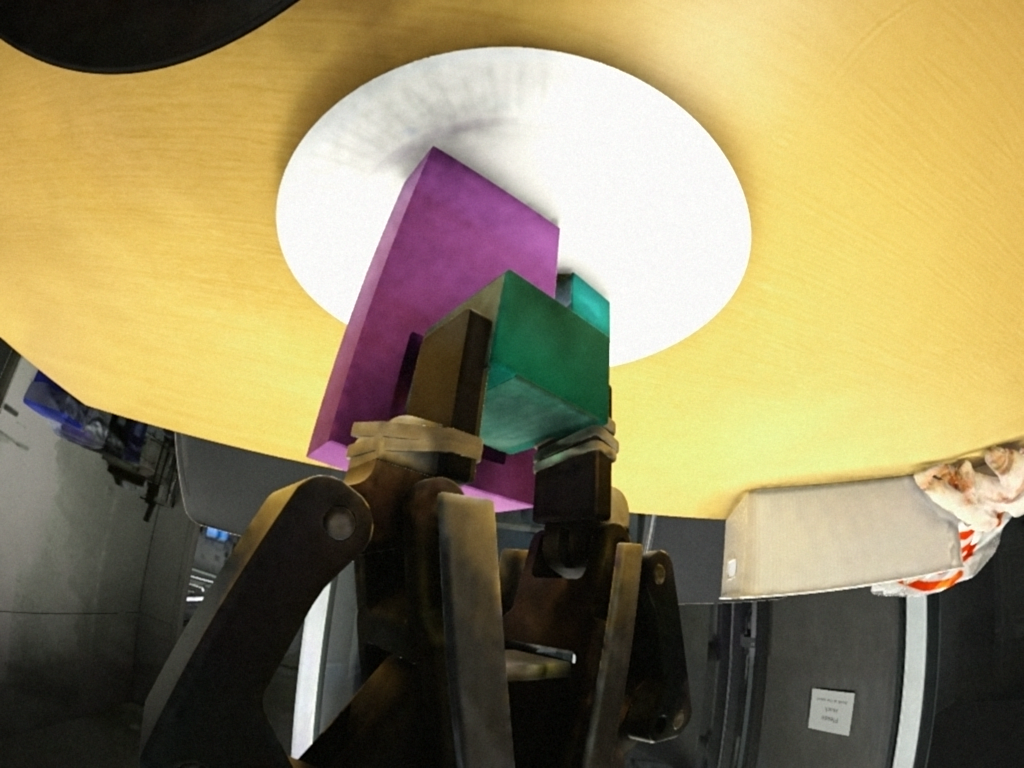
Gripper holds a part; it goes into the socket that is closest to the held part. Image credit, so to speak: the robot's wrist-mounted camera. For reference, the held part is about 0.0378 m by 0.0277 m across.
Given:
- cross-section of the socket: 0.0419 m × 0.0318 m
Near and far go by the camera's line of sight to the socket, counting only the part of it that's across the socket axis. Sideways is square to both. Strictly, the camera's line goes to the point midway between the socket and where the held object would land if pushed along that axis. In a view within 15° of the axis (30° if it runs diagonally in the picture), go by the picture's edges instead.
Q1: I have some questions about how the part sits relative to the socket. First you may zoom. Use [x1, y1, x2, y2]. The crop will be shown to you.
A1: [330, 180, 640, 490]
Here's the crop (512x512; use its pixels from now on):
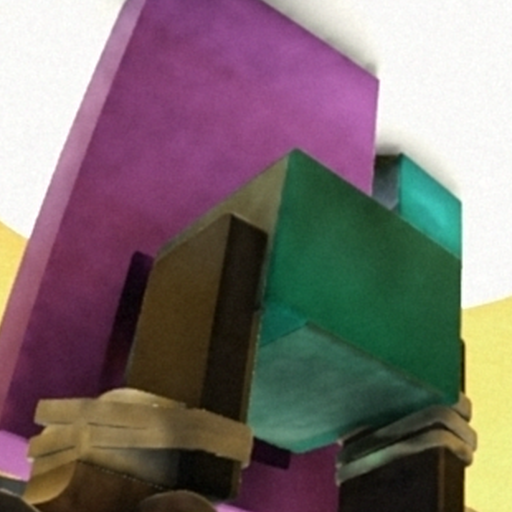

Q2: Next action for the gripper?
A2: Tilt the part's tail end 3° towards the camera, pivoting on its leading end. Then push it straight in.

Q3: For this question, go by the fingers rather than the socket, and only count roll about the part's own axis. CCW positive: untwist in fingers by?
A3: +3°

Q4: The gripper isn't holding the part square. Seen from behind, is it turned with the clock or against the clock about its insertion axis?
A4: It's turned with the clock.

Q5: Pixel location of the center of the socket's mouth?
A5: (211,364)

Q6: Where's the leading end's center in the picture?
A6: (227,355)

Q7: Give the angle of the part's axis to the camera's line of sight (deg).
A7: 40°

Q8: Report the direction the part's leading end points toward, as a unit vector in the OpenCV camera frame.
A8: [-0.64, 0.30, 0.71]

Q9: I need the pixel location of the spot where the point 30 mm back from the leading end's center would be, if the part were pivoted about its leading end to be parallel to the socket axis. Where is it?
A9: (334,301)

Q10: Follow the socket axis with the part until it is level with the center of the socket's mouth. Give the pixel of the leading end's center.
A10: (209,364)
